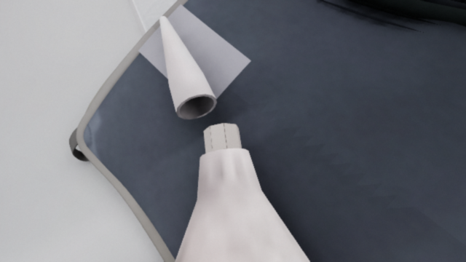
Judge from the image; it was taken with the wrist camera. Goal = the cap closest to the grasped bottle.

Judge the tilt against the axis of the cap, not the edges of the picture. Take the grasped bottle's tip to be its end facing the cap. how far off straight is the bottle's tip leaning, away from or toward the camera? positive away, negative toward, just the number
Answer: -4°
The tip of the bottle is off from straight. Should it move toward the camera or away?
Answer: away
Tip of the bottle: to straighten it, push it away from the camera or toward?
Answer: Away
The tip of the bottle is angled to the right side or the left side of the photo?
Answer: It is angled to the right side.
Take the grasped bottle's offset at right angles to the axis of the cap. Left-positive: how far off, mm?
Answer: -5.1 mm
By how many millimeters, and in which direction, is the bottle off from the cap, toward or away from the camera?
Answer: 3.9 mm toward the camera
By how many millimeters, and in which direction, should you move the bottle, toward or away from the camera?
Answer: 3.9 mm away from the camera
